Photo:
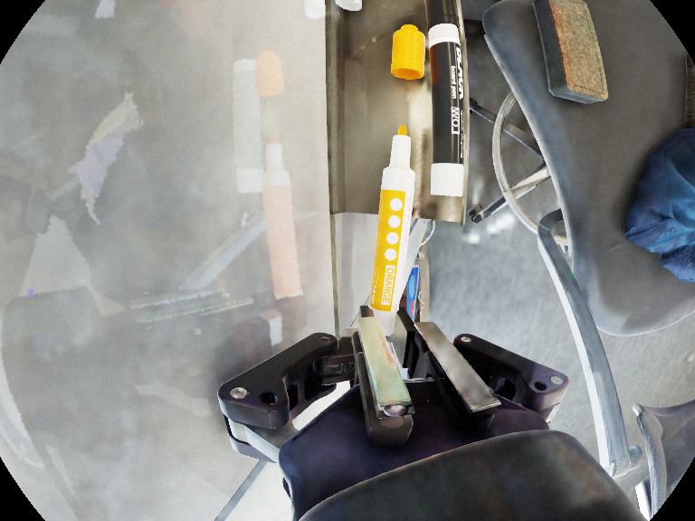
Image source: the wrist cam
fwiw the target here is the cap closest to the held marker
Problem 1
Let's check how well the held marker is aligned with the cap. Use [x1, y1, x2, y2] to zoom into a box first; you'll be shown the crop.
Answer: [320, 40, 460, 180]
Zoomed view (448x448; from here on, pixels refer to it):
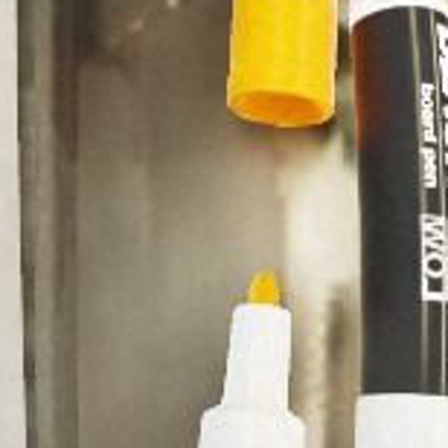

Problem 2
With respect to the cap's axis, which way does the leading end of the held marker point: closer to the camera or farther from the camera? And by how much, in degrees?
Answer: farther, 5°

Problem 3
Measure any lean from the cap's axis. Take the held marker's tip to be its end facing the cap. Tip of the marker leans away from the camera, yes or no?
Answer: Yes
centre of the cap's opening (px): (280, 108)
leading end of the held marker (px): (265, 274)
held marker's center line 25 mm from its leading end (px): (253, 419)
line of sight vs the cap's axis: 68°
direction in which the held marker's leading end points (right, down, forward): [0.08, -0.97, -0.23]
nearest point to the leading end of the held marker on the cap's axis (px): (269, 274)
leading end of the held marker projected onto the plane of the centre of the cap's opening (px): (275, 107)
